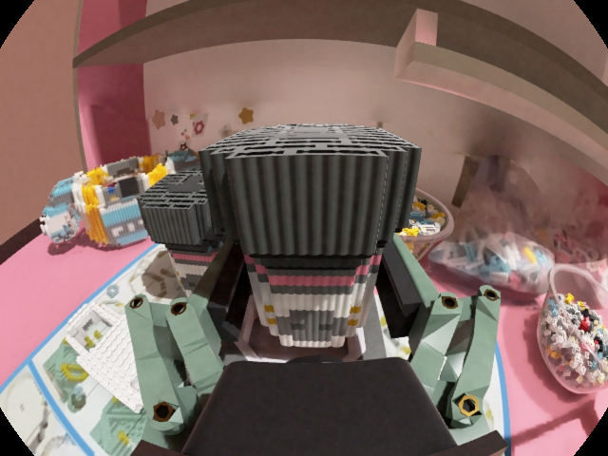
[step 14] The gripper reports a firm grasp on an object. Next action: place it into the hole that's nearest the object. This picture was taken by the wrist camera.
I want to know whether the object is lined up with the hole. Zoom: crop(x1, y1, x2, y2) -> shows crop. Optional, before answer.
crop(140, 40, 480, 380)
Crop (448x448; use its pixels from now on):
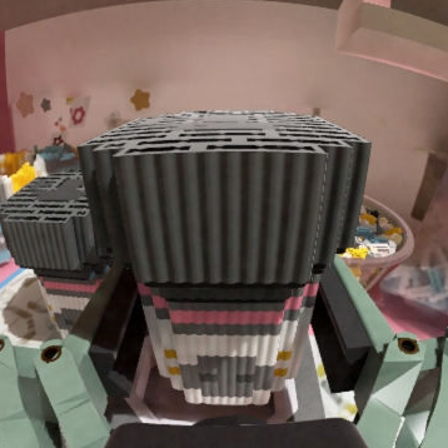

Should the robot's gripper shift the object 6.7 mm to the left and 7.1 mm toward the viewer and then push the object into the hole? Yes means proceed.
No. Swing the object's top 6 deg to the right, pivoting on its lower end. Then make that move, and slide it straight in.
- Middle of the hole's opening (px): [211, 375]
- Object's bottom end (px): [228, 358]
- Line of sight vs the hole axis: 36 deg
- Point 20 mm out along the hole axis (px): [214, 347]
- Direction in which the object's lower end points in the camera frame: [0.03, 0.87, 0.49]
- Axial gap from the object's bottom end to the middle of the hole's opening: 5.2 mm
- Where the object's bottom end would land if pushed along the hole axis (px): [227, 365]
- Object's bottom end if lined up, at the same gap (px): [212, 369]
